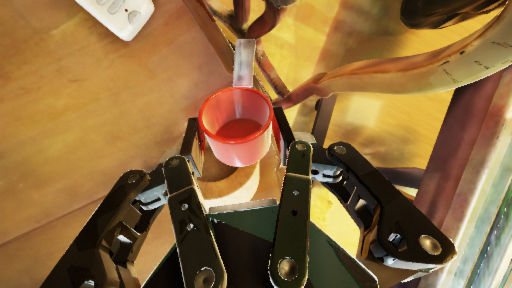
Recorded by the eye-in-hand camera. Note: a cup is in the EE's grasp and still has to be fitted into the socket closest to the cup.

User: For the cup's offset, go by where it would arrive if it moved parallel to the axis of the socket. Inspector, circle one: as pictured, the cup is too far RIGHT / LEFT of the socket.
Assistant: Right
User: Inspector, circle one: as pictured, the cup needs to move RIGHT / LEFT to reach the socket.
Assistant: Left
